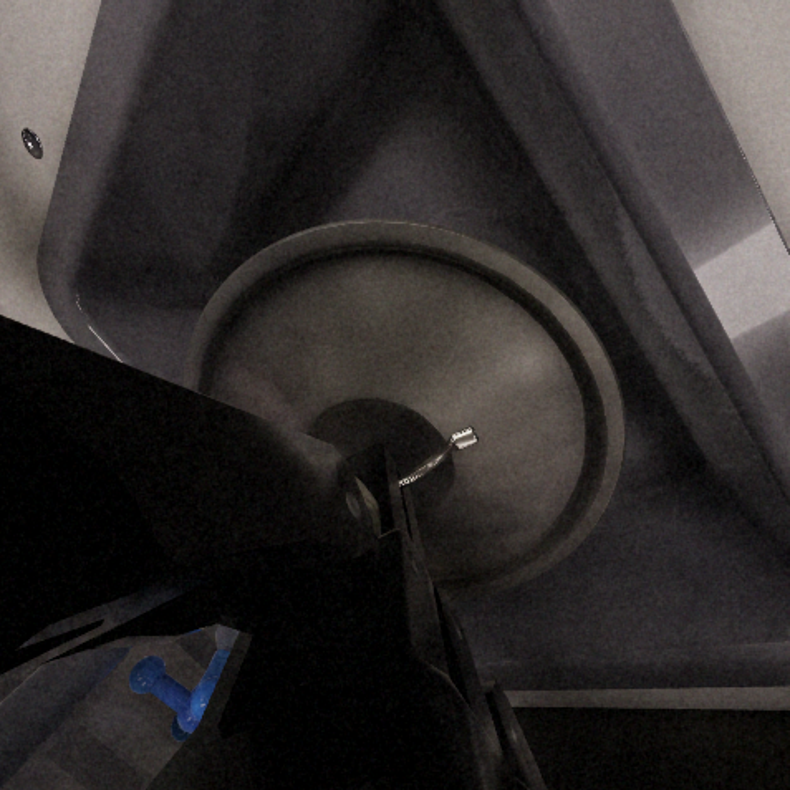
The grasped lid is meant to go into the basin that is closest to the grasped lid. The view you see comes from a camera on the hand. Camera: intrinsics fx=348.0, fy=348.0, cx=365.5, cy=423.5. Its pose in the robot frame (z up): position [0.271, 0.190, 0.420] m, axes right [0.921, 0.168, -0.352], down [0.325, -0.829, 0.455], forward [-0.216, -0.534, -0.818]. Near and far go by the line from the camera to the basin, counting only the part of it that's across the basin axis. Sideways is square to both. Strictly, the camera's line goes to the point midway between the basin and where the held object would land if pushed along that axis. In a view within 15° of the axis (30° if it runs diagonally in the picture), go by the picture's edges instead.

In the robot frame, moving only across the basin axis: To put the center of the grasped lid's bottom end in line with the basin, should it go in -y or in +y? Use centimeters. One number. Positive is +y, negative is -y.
0.0
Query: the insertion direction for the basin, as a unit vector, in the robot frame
[0.00, 0.00, -1.00]
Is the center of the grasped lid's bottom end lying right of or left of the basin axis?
right
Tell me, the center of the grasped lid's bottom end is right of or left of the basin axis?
right
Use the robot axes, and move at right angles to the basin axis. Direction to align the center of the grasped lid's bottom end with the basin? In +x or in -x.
-x
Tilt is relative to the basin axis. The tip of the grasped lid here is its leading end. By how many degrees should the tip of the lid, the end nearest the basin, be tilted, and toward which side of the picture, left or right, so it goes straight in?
7° to the right
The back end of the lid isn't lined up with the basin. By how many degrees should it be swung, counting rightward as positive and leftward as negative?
-7°
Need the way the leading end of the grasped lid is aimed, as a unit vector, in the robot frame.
[-0.12, 0.00, -0.99]
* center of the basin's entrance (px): [380, 435]
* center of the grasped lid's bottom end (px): [380, 449]
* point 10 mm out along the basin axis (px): [370, 451]
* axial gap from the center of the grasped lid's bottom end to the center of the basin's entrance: 0.7 cm
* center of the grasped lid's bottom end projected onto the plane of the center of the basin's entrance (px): [387, 438]
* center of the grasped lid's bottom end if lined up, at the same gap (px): [373, 446]
